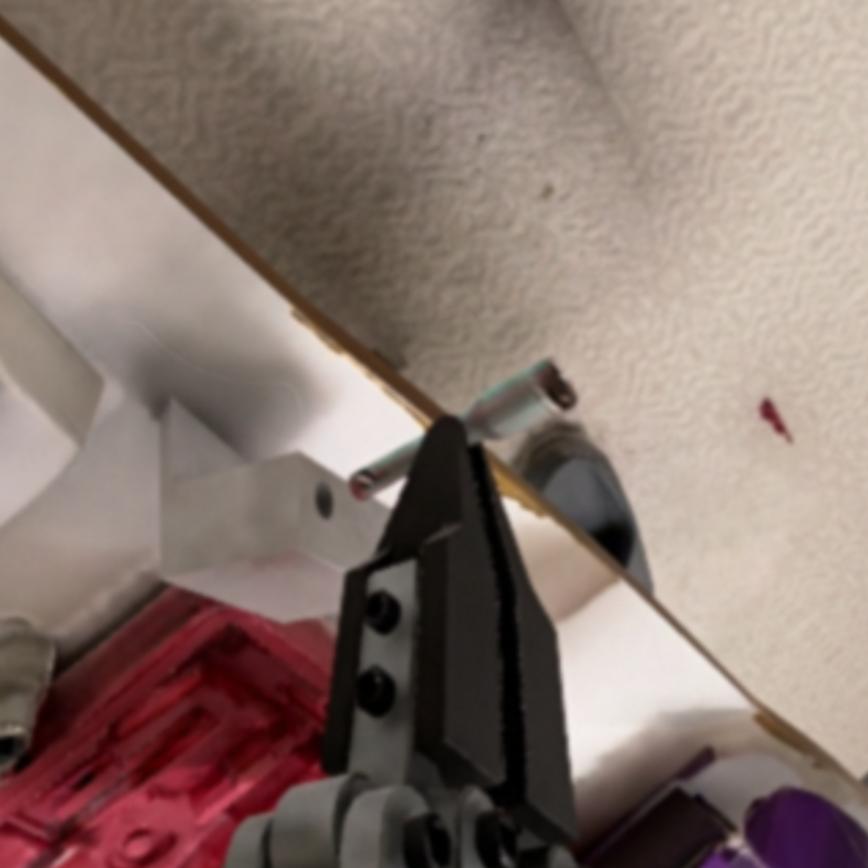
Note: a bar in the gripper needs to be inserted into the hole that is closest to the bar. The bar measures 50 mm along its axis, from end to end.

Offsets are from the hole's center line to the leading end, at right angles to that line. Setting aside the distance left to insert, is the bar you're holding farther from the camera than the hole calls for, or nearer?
Farther

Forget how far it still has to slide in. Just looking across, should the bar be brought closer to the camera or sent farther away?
closer

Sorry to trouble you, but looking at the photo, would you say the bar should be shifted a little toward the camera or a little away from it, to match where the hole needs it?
toward

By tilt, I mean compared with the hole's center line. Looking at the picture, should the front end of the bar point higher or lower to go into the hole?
higher

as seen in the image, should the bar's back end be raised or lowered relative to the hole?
it should be lowered.

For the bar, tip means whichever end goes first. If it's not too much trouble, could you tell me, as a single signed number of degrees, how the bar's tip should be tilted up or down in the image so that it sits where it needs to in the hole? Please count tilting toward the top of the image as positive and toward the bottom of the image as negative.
+11.0°
